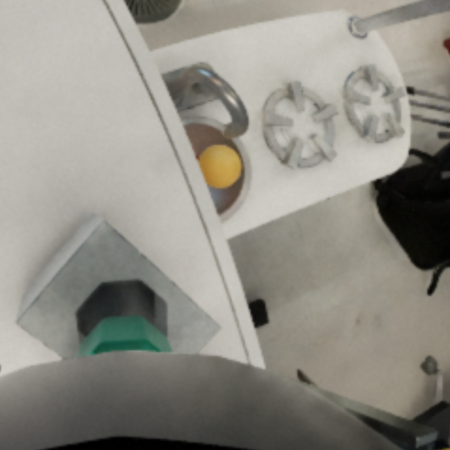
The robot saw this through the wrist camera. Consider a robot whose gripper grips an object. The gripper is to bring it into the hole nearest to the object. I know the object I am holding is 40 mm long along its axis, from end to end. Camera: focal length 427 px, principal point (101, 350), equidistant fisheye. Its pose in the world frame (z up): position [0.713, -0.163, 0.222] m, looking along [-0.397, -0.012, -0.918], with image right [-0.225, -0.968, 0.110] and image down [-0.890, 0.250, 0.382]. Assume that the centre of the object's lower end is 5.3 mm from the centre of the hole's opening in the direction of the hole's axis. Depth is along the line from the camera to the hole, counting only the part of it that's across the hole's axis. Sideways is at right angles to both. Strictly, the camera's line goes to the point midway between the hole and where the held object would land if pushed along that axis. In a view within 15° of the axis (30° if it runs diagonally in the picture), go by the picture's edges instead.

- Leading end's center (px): (124, 358)
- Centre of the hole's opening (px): (122, 325)
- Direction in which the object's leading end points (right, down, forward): [0.04, -0.29, 0.96]
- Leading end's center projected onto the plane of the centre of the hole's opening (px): (123, 354)

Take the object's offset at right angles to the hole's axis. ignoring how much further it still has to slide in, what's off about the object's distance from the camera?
it's too far

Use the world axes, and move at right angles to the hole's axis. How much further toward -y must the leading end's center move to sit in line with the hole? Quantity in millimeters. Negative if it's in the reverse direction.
3

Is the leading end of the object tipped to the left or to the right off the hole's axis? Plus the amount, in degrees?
Right, 5°

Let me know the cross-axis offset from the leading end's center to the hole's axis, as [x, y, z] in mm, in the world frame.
[13.5, -2.8, 0.0]

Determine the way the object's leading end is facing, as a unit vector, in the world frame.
[-0.13, -0.12, -0.98]

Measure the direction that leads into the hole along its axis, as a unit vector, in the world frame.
[0.00, 0.00, -1.00]

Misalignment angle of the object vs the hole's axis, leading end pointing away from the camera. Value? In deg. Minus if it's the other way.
9
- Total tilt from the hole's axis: 10°
